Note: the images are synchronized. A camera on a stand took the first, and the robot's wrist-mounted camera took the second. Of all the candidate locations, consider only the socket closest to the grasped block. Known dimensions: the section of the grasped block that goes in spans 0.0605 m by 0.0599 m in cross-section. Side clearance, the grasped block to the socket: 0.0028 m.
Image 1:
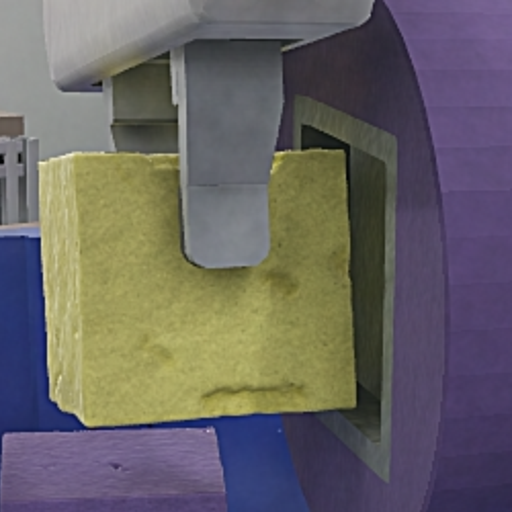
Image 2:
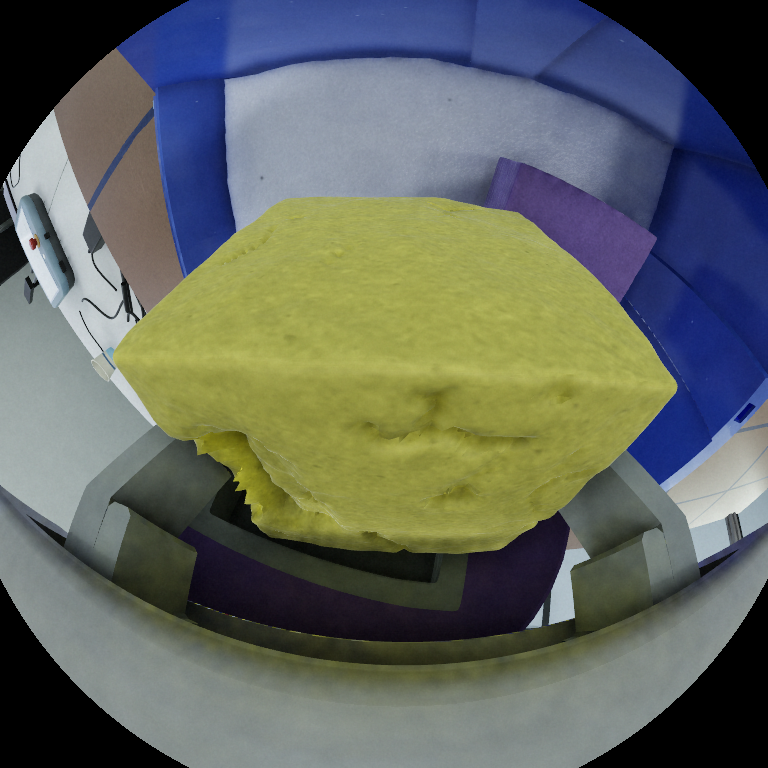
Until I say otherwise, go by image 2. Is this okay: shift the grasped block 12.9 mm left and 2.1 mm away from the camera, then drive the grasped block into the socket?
Not yet. Turn the grasped block 10° clockwise, as seen from its rear end. Then make that move, and slide it straight in.

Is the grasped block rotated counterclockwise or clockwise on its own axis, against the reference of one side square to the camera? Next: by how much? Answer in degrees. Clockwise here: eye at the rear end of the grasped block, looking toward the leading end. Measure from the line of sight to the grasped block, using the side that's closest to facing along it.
counterclockwise, 1°
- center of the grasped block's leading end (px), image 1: [317, 275]
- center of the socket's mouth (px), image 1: [339, 278]
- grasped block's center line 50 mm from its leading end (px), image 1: [112, 284]
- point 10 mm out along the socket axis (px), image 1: [298, 280]
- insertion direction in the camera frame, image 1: [0.93, -0.07, 0.37]
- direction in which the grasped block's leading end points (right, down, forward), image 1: [0.93, -0.07, 0.36]
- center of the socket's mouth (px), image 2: [345, 450]
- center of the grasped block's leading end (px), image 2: [389, 452]
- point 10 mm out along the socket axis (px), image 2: [342, 431]
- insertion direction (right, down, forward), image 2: [-0.02, 0.69, 0.72]
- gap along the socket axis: 1.4 mm
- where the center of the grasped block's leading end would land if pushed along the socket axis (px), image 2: [389, 454]
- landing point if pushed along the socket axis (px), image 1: [323, 274]
